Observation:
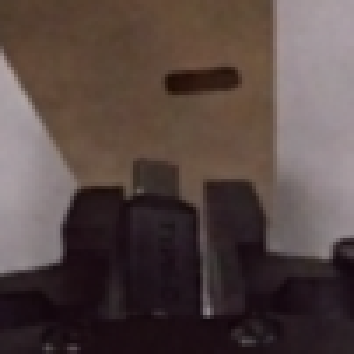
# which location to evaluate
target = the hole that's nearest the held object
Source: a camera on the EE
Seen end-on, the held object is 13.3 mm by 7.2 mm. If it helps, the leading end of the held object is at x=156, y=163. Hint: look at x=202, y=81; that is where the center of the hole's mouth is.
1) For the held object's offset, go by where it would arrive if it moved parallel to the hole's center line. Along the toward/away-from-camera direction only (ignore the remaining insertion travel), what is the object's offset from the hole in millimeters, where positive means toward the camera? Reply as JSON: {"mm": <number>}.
{"mm": 4}
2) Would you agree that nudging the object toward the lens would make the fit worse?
Yes
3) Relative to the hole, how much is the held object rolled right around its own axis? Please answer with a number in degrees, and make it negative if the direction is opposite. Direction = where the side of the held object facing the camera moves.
32
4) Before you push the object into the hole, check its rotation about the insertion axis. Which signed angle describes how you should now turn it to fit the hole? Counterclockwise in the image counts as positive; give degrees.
+32°
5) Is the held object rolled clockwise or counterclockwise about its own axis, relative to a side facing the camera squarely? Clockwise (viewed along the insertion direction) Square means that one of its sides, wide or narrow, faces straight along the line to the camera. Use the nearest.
Clockwise
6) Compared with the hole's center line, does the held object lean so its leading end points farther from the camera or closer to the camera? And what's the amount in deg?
0°
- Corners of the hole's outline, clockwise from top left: x=161, y=73, x=239, y=65, x=241, y=89, x=167, y=96
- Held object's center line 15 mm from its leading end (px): x=158, y=249
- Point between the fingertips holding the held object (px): x=165, y=237
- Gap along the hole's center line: 18 mm
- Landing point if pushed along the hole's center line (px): x=153, y=73
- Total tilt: 0°
